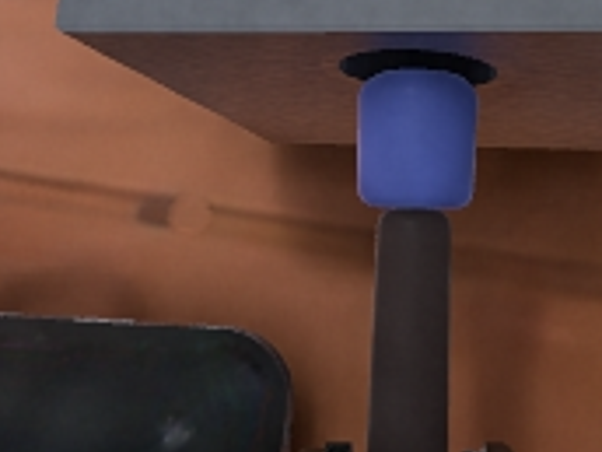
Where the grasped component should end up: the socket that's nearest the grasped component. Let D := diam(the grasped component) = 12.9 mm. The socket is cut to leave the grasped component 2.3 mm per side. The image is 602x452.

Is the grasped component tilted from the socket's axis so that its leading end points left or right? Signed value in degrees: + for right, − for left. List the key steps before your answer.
Leading end at (419, 75)
30 mm back along its center line: (410, 356)
If it were straight, that would be at (403, 358)
The difference has a component of 6.6 px right
At about 9.61 px/mm, that's 6.6 / 9.61 = 0.7 mm
Its tail end leans asin(0.7 / 30) = 1° that way, so its leading end points left
=> -1

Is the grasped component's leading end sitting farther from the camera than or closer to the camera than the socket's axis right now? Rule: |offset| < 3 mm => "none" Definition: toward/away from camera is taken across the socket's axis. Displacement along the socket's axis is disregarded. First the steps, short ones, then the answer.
Leading end at (419, 75), socket at (417, 71)
Gap along the axis ≈ 0.3 mm
Pushed straight in, it lands at (419, 72)
Its miss has a component of 1.0 px farther from the camera
Scale that way ≈ 2.26 px/mm
Offset = 1.0 / 2.26 = 0.4 mm
=> none

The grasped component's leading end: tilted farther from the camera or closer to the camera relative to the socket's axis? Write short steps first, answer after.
If it were straight, the grasped component would be seen about 76° from end-on
It's seen about 80° from end-on
Its tail end leans 80 - 76 = 4° farther from the camera, so its leading end points closer to the camera
=> closer
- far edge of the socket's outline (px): (417, 89)
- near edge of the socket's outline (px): (419, 49)
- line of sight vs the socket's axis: 76°
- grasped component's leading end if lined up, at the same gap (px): (417, 74)
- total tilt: 5°
